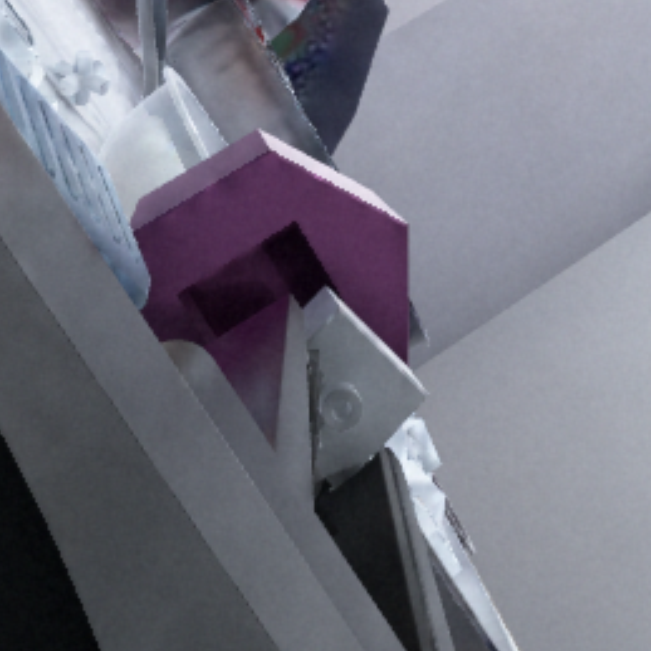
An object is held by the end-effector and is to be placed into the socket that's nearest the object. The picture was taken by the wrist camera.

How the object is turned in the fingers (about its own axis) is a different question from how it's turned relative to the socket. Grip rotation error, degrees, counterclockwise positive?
+12°
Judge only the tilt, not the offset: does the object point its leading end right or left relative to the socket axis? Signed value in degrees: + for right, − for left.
-2
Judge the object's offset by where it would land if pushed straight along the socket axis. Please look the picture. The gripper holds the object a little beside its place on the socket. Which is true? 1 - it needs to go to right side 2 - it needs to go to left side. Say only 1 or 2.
2
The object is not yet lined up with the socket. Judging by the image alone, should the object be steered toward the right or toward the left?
Toward the left
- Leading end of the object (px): x=323, y=370
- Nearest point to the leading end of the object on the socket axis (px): x=272, y=319
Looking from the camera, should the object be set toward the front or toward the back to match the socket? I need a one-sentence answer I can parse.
It should be set toward the front.
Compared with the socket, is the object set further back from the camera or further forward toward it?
Further back
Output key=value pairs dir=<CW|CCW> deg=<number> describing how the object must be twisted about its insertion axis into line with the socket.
dir=CW deg=14
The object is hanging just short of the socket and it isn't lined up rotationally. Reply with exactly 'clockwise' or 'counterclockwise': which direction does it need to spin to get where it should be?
clockwise
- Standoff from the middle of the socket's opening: 2.8 mm
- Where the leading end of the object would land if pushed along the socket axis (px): x=321, y=363
